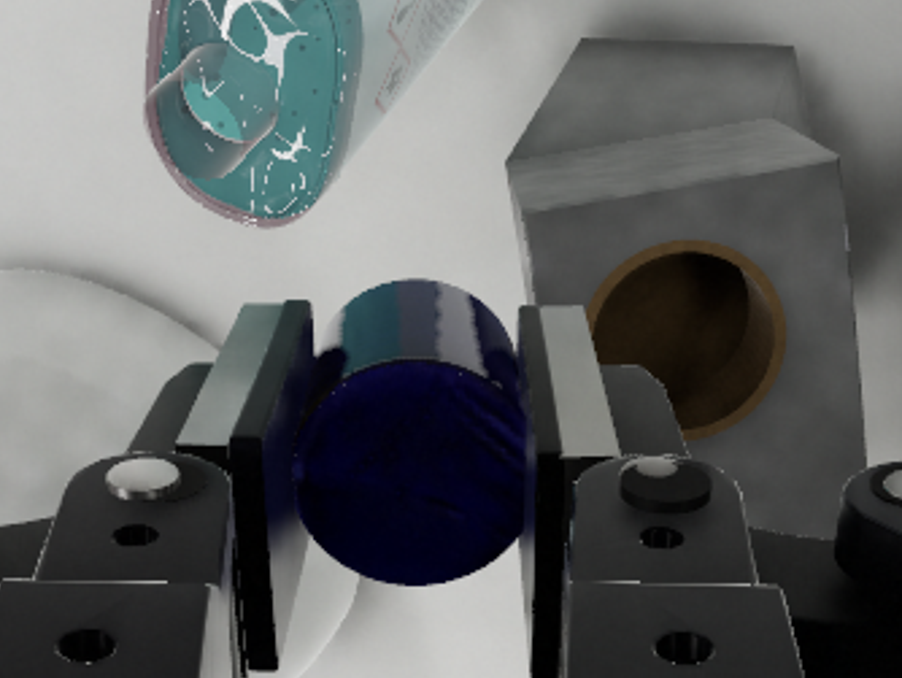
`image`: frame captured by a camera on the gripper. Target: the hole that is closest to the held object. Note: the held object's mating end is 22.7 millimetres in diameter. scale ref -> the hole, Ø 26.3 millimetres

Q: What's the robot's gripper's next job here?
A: Swing the held object's rear end 3° towards the camera, pivoting on its leading end. Shift the held object 32 mm right and 21 mm away from the camera. Then slide it straight in.
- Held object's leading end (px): (415, 375)
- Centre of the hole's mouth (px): (684, 342)
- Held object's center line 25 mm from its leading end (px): (415, 471)
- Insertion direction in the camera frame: [0.01, -0.13, 0.99]
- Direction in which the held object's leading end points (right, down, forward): [0.01, -0.18, 0.98]
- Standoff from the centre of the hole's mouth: 42 mm
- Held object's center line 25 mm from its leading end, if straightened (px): (413, 460)
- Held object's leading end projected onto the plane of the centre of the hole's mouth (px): (417, 280)
